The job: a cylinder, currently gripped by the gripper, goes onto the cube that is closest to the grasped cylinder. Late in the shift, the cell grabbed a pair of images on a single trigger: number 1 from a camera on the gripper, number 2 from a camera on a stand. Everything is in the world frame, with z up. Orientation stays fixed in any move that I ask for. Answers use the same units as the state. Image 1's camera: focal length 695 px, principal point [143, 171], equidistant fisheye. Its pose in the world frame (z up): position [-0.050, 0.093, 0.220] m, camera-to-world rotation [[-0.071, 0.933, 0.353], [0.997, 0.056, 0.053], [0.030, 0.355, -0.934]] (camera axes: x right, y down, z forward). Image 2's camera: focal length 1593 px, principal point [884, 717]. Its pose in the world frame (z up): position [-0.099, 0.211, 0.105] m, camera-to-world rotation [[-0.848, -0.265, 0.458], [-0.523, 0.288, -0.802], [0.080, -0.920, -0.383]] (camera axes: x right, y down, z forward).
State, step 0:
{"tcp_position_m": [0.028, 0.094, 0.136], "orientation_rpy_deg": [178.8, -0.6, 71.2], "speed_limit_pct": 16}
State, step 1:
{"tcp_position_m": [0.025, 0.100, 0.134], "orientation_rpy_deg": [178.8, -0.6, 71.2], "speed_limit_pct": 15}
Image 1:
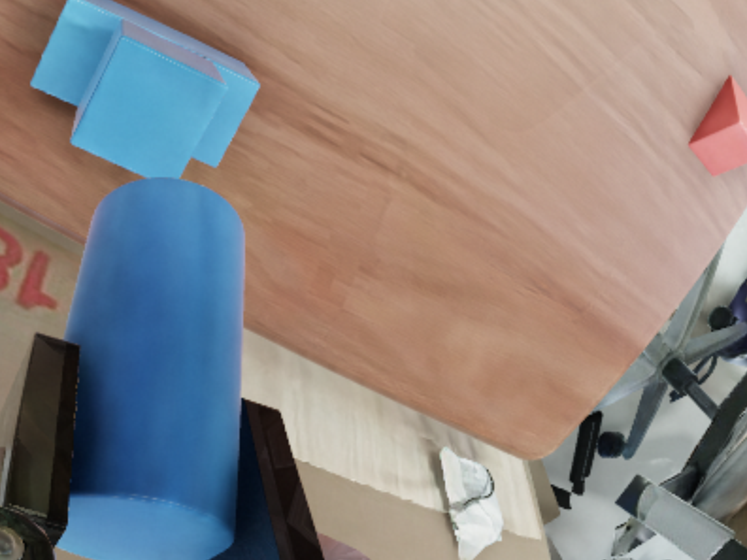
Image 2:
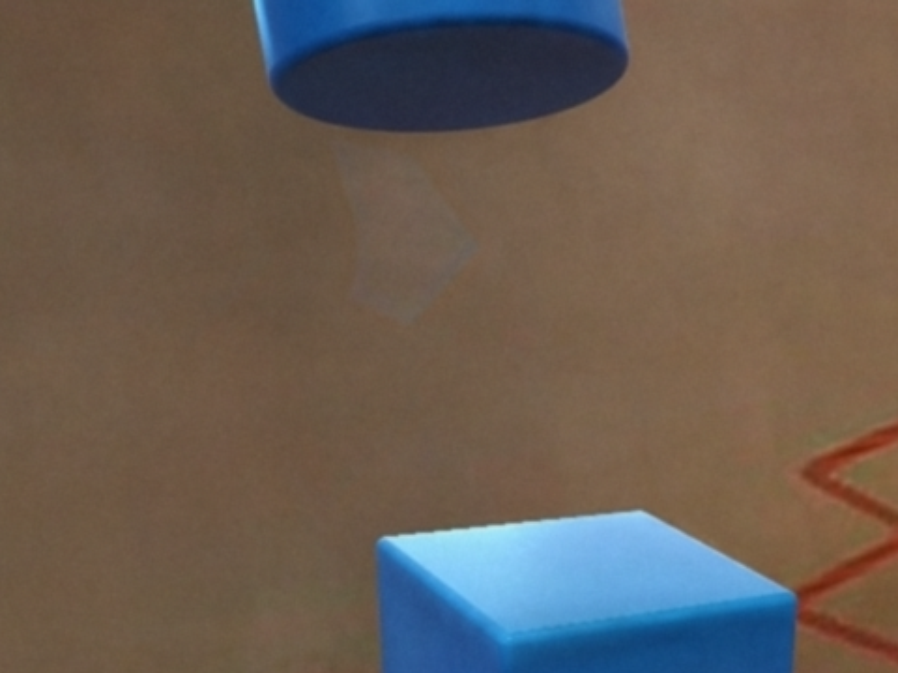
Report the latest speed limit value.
15%
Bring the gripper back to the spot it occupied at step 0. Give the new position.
[0.028, 0.094, 0.136]
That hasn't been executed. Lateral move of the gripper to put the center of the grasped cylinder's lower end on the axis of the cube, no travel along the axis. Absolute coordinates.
[0.013, 0.097, 0.134]
